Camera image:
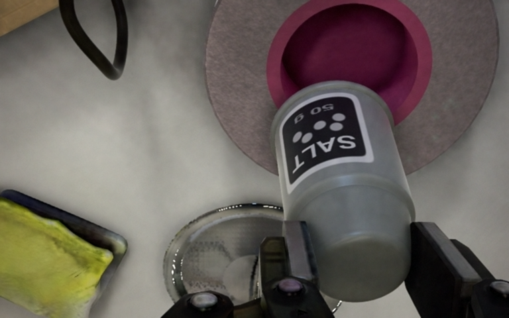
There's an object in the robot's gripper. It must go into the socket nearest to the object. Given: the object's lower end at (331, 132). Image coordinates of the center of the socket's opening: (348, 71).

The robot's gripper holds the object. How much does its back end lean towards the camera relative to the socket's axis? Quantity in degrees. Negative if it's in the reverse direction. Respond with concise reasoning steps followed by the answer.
If it were straight, the object would be seen about 30° from end-on
It's seen about 34° from end-on
Its back end leans 34 - 30 = 4° farther from the camera, so its leading end points closer to the camera
=> -4

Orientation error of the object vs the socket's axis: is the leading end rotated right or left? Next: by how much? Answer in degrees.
2° left

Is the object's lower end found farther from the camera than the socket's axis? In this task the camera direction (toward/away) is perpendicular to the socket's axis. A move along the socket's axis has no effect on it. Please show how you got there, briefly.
Leading end at (331, 132), socket at (348, 71)
Gap along the axis ≈ 3.5 mm
Pushed straight in, it lands at (330, 128)
Its miss has a component of 52.0 px farther from the camera
Scale that way ≈ 2.4 px/mm
Offset = 52.0 / 2.4 = 21.7 mm
=> Yes

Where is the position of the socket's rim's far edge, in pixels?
(358, 129)

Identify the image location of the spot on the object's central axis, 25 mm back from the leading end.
(339, 172)

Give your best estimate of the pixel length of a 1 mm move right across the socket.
2.8

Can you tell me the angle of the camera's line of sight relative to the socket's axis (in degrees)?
24

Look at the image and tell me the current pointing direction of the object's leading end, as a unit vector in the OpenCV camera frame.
[-0.01, -0.59, 0.81]

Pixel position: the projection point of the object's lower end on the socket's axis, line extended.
(349, 75)

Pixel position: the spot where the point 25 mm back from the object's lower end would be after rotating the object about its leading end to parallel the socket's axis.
(336, 168)
